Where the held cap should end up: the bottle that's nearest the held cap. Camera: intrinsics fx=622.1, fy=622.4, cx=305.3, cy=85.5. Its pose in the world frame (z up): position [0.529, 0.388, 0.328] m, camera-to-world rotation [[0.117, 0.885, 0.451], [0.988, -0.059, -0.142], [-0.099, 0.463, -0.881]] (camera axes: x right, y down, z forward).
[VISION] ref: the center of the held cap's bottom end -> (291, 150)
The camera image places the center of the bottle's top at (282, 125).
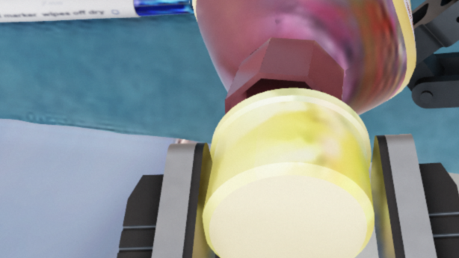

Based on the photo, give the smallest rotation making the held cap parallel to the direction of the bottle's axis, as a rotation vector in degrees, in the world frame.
[6, -7, 0]
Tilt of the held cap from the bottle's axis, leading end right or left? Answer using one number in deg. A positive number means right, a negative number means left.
-8
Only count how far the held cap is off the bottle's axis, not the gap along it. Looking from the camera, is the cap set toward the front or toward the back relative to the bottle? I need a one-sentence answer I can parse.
It is set toward the front.
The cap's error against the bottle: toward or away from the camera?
Toward
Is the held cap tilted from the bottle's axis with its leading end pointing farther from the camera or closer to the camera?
Closer
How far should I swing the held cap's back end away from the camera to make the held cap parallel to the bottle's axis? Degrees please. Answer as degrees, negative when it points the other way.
-5
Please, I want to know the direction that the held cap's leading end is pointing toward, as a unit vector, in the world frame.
[-0.13, -0.11, -0.99]
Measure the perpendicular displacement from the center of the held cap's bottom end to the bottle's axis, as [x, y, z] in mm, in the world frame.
[-0.2, -3.2, 0.0]
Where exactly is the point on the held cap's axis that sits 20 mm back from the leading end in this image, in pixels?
(291, 220)
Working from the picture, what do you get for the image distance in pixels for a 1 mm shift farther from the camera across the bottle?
3.8
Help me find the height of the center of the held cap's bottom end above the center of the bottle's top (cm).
0.99 cm
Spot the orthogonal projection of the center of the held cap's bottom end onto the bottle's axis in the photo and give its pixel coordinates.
(275, 150)
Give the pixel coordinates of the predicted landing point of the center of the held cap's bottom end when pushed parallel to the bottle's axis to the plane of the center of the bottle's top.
(296, 125)
